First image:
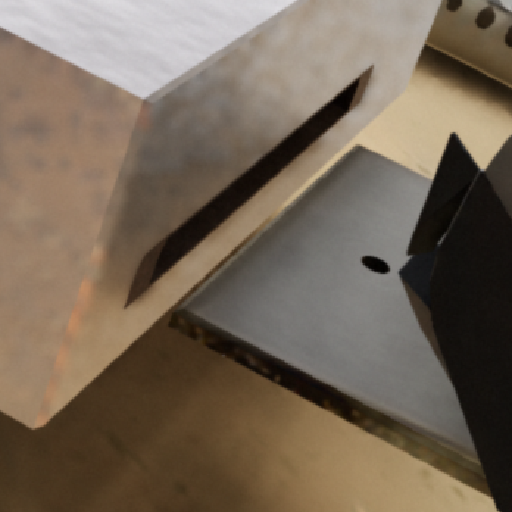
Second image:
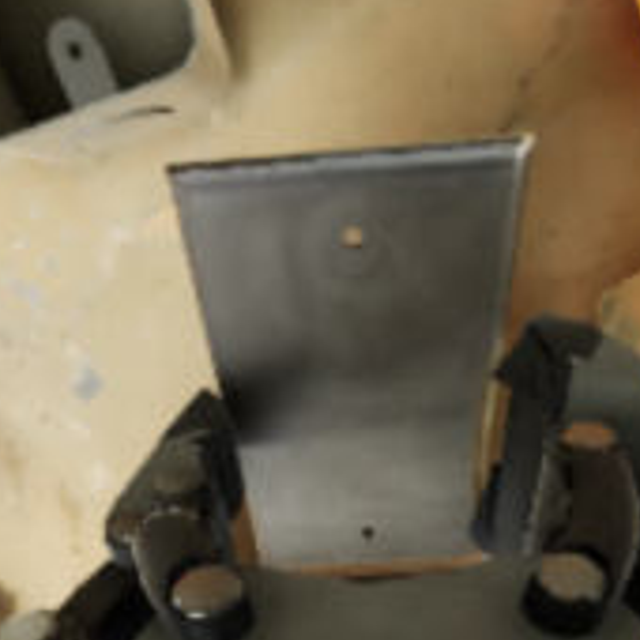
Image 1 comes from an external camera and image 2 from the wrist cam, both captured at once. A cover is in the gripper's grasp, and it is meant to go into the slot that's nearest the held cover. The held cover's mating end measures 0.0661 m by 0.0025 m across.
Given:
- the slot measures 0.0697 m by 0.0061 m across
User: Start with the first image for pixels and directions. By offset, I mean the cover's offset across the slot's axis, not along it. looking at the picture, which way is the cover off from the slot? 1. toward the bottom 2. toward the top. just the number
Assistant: 1
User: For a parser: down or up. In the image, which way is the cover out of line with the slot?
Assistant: down
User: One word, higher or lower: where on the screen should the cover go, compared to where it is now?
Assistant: higher
